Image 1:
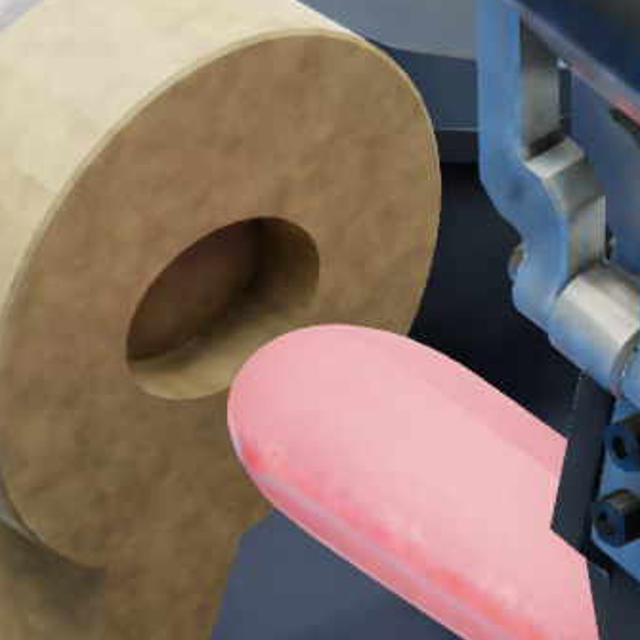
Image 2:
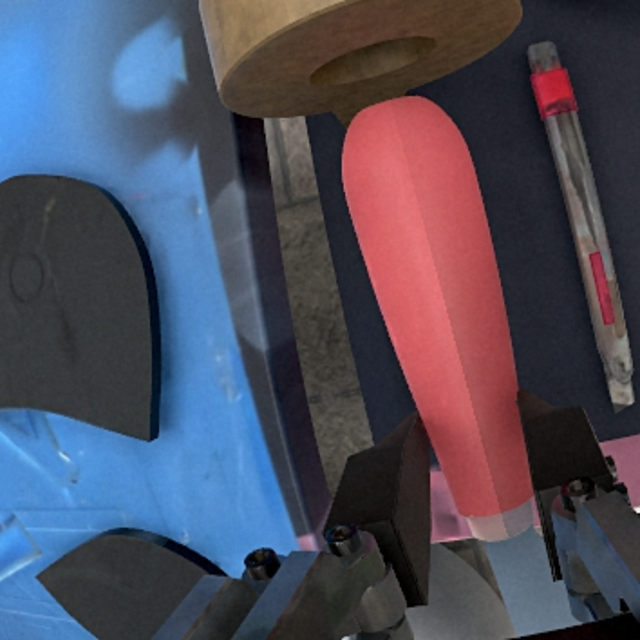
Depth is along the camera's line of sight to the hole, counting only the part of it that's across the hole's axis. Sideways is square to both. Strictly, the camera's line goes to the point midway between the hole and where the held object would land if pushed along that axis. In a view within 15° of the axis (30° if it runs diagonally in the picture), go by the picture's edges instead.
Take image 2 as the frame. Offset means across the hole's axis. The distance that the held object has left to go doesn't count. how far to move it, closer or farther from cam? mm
closer, 4.7 mm
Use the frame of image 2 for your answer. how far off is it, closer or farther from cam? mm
farther, 4.7 mm
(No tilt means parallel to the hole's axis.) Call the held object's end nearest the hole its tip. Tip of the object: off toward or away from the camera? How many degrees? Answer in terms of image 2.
Away, 2.1°
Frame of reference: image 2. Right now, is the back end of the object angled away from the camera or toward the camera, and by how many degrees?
Toward the camera, 2.1 degrees
